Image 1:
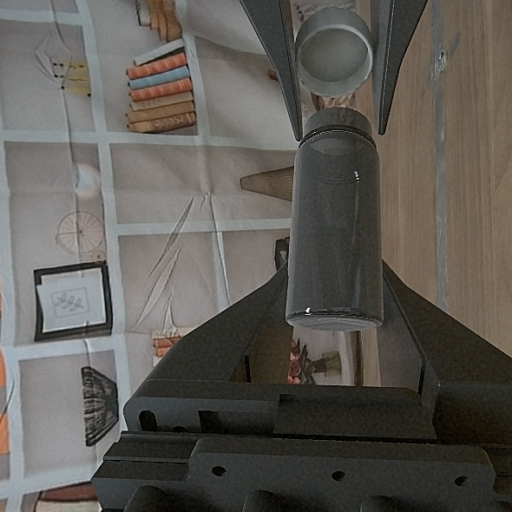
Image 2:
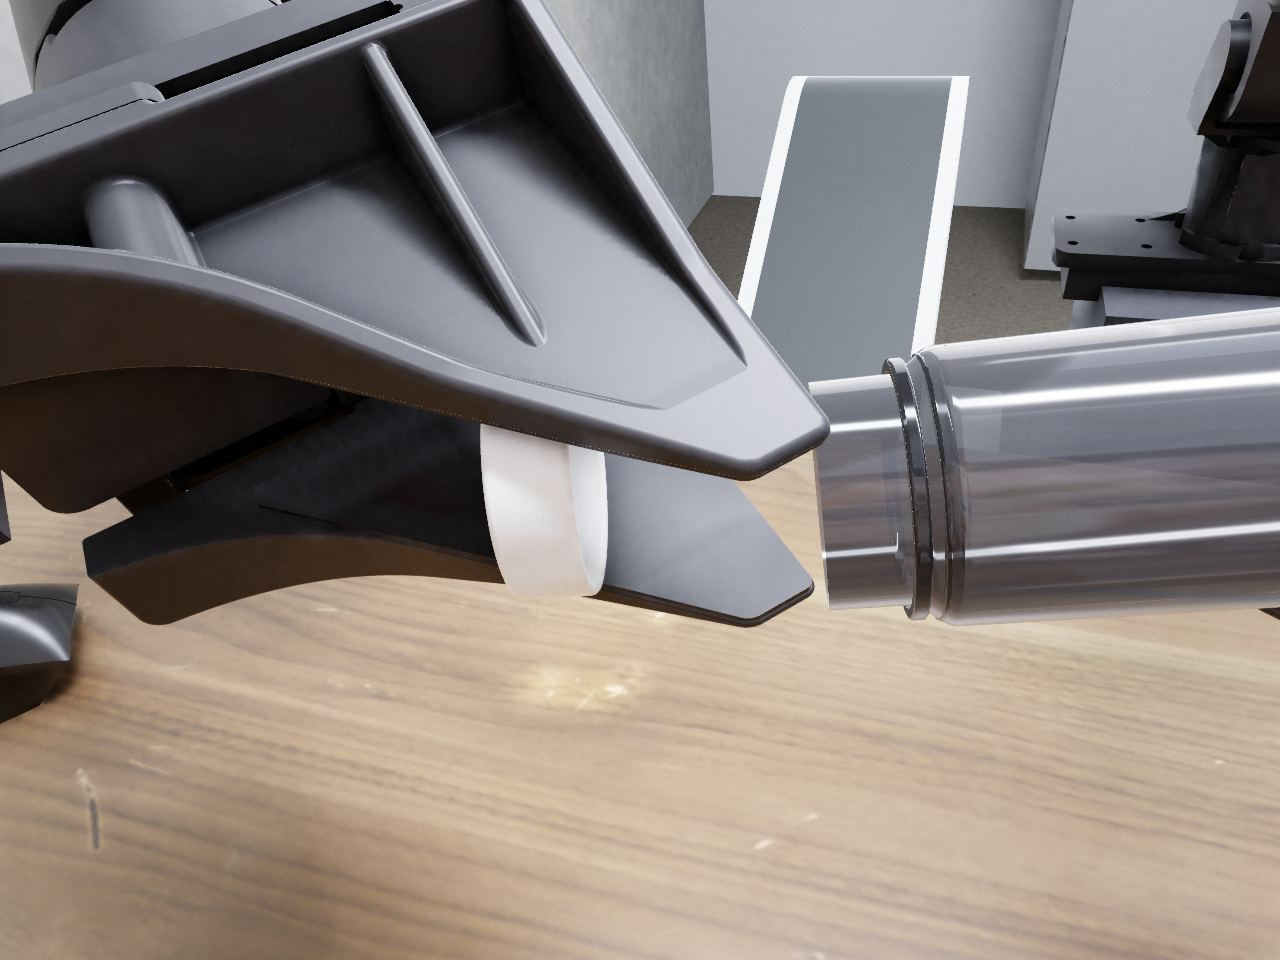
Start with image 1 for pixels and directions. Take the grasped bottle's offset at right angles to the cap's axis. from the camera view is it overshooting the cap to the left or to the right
to the left

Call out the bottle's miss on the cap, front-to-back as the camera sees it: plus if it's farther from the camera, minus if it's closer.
+7.8 mm

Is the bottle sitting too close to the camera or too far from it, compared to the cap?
Too far

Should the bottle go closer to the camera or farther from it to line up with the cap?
Closer

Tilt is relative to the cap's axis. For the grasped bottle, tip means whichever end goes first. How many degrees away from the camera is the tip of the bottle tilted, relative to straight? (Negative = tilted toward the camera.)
-2°

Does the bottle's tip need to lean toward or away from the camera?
It needs to lean away from the camera.

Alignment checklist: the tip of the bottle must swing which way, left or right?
left

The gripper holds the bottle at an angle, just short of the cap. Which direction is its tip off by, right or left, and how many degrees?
Right, 4 degrees
